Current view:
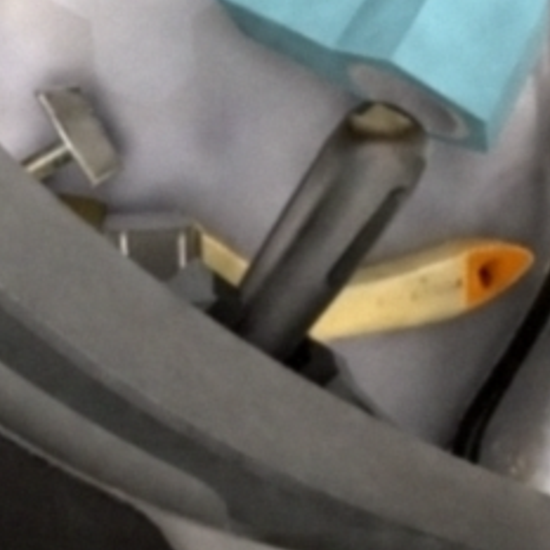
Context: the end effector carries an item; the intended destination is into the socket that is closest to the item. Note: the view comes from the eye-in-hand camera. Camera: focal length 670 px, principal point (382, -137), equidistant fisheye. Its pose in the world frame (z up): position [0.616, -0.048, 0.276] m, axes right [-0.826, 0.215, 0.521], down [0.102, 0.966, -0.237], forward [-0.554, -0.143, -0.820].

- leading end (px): (403, 111)
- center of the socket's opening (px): (406, 103)
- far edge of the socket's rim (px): (399, 115)
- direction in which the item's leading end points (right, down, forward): [0.51, -0.69, 0.50]
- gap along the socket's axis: 3.9 mm
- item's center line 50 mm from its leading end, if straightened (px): (309, 262)
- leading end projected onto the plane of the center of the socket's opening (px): (410, 99)

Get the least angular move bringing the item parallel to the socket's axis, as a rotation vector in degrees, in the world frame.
[1, -1, 1]

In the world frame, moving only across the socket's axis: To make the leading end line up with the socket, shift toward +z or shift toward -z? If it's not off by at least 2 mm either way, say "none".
-z

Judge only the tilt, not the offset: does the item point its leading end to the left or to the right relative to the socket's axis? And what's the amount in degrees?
right, 1°

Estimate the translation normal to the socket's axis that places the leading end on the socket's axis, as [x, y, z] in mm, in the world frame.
[-1.4, 1.7, -4.5]

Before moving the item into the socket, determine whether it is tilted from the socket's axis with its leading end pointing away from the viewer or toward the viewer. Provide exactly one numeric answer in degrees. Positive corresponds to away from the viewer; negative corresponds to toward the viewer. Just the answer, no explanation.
-1

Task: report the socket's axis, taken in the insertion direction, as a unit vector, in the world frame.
[-0.77, -0.64, 0.00]

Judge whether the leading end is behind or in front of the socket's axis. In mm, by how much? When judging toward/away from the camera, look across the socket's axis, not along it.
Unclear from this view: somewhere between 15.0 mm in front and 3.0 mm in front. A closer look or another angle would help.
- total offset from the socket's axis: 5.0 mm
